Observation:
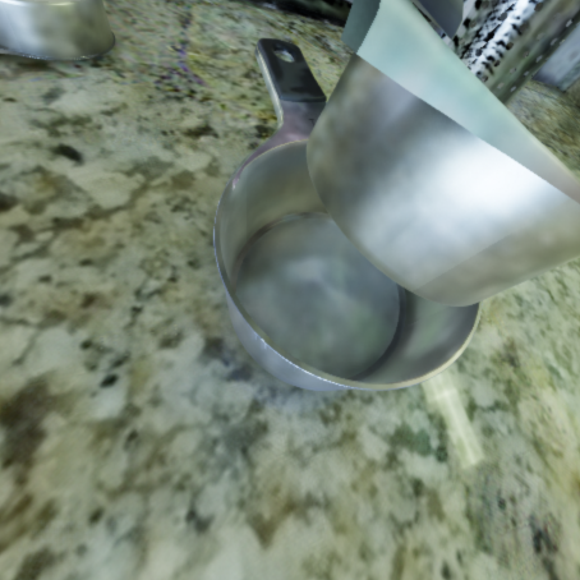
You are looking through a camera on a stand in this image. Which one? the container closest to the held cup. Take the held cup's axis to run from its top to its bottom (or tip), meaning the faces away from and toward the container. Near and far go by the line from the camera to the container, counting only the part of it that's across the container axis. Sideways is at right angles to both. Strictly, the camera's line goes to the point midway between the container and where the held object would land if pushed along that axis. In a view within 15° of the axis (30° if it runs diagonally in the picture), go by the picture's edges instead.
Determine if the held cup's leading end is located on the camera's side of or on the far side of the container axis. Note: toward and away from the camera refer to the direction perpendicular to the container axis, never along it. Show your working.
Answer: Bottom at [399, 206], container at [365, 231]
Gap along the axis ≈ 12.2 mm
Pushed straight in, it lands at [381, 228]
Its miss has a component of 12.0 px away from the camera
Scale that way ≈ 2.31 px/mm
Offset = 12.0 / 2.31 = 5.2 mm
=> Far side

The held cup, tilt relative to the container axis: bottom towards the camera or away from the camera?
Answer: Towards

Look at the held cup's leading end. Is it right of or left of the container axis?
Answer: Right

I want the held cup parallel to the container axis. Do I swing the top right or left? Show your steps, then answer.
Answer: Bottom at [399, 206]
30 mm back along its center line: [483, 125]
If it were straight, that would be at [465, 123]
The difference has a component of 18.1 px right
At about 4.45 px/mm, that's 18.1 / 4.45 = 4.1 mm
Its top leans asin(4.1 / 30) = 8° that way, so its bottom points left
=> Left

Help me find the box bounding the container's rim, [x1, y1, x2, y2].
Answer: [219, 139, 479, 381]

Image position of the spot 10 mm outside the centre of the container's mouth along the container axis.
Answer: [378, 212]
